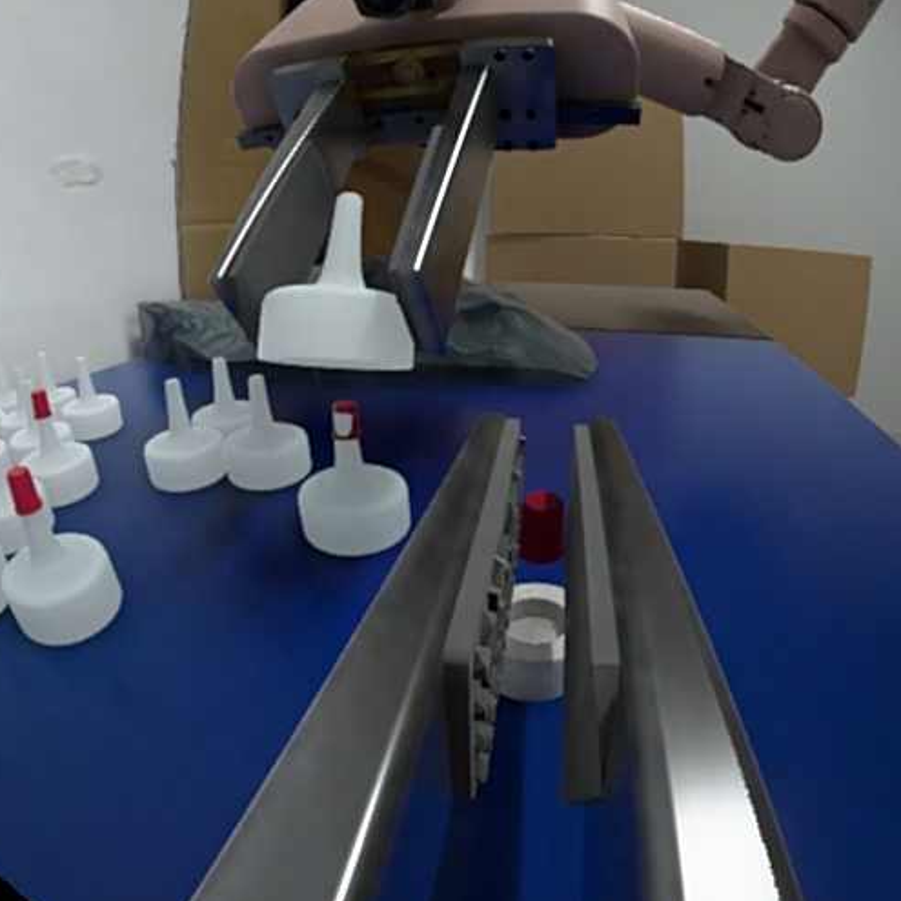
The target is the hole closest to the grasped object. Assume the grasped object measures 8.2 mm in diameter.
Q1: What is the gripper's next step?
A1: Move the grasped object 6.4 mm away from the camera. Then push it straight in.

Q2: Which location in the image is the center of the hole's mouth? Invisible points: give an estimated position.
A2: (535, 619)

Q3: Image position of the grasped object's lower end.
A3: (540, 549)

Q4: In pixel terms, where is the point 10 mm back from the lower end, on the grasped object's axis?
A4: (543, 500)

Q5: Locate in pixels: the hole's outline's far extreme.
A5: (536, 597)

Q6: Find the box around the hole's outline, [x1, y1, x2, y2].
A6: [500, 597, 569, 643]

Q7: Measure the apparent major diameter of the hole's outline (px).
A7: 69

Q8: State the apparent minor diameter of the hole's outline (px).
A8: 46

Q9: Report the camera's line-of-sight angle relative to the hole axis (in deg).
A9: 46

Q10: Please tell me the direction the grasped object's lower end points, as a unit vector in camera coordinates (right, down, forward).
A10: [-0.02, 0.97, 0.24]

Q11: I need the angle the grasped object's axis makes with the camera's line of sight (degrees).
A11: 52

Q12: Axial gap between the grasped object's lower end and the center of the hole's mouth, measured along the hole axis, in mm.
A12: 22.8 mm

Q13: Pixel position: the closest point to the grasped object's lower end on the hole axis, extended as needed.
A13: (540, 529)

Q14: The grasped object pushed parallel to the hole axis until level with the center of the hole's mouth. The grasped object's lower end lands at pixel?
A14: (534, 641)

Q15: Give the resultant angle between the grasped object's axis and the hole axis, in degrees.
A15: 2
